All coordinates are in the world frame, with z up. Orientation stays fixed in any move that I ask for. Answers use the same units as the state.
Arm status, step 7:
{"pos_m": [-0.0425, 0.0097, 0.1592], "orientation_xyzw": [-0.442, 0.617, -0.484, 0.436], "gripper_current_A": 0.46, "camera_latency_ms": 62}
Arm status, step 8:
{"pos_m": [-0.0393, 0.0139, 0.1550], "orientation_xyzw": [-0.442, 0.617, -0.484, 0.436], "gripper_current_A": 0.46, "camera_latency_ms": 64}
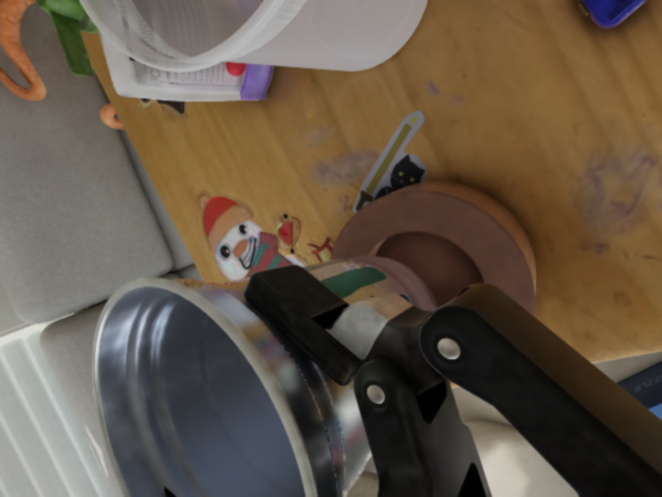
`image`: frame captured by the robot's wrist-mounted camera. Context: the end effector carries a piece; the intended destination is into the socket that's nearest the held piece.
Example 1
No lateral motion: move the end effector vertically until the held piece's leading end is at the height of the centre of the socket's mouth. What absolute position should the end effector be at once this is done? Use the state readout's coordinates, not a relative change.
[-0.0393, 0.0139, 0.1330]

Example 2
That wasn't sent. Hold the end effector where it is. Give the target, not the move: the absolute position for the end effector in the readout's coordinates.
[-0.0393, 0.0139, 0.1550]

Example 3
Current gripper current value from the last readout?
0.46 A
